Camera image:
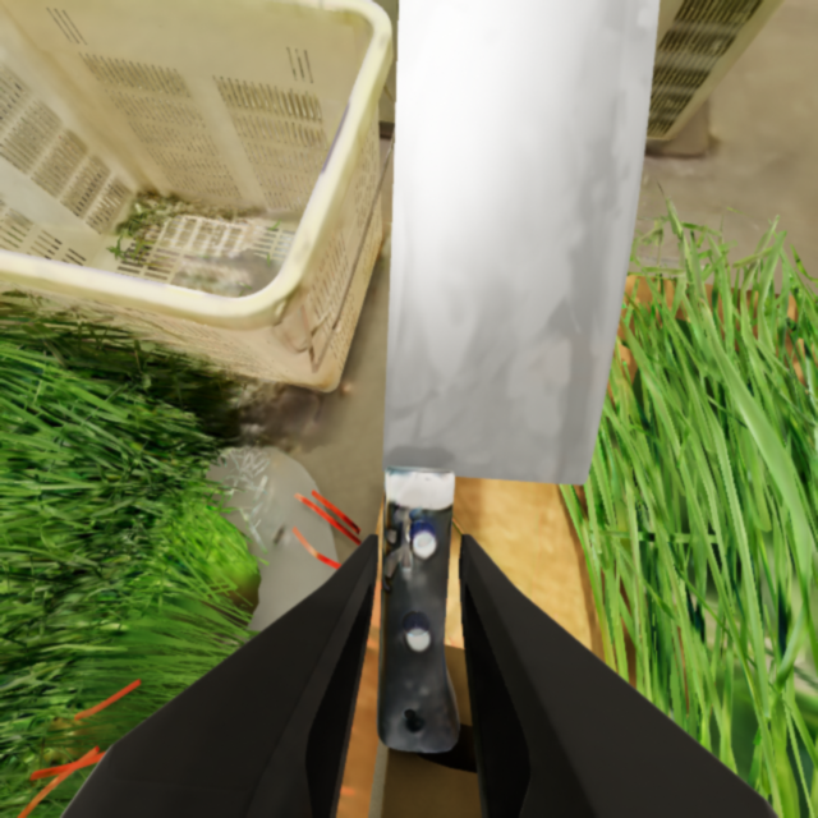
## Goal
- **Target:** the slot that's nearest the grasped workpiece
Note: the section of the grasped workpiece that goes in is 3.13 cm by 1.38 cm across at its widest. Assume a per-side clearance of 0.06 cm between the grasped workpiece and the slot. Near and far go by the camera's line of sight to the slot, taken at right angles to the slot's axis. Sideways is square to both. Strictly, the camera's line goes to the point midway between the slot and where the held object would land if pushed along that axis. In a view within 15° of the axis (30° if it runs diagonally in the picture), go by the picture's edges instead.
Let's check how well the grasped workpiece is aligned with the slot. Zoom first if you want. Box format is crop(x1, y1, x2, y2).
crop(210, 458, 570, 818)
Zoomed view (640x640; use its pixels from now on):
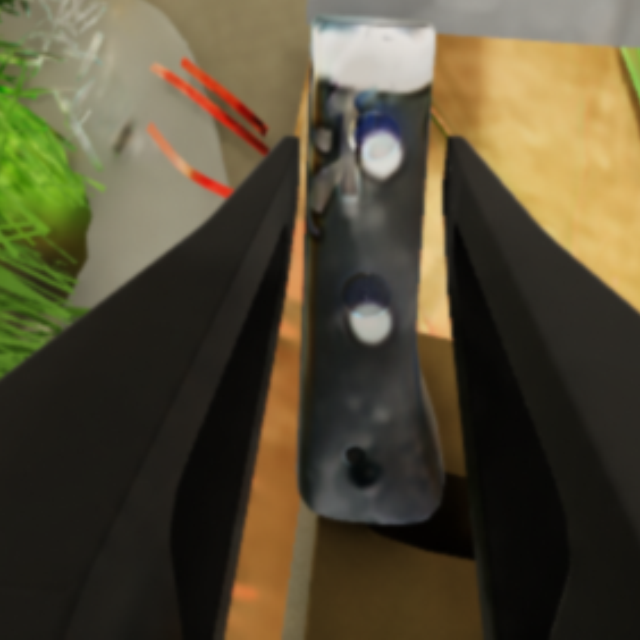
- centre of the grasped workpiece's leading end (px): (357, 500)
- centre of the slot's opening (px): (437, 509)
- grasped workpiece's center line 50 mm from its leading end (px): (391, 283)
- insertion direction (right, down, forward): [-0.20, 0.97, 0.14]
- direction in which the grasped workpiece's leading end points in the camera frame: [-0.14, 0.98, 0.13]
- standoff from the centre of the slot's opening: 1.4 mm
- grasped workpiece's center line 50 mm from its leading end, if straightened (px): (407, 288)
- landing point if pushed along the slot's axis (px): (355, 505)
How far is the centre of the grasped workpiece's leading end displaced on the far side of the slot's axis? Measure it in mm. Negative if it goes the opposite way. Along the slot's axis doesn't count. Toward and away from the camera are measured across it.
-7.8
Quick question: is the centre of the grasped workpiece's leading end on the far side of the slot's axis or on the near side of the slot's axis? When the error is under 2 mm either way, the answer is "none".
near side
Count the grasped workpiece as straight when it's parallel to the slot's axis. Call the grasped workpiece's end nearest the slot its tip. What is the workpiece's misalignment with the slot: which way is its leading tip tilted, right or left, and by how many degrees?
Right, 3.6 degrees
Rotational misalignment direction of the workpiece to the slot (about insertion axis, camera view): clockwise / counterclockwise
counterclockwise
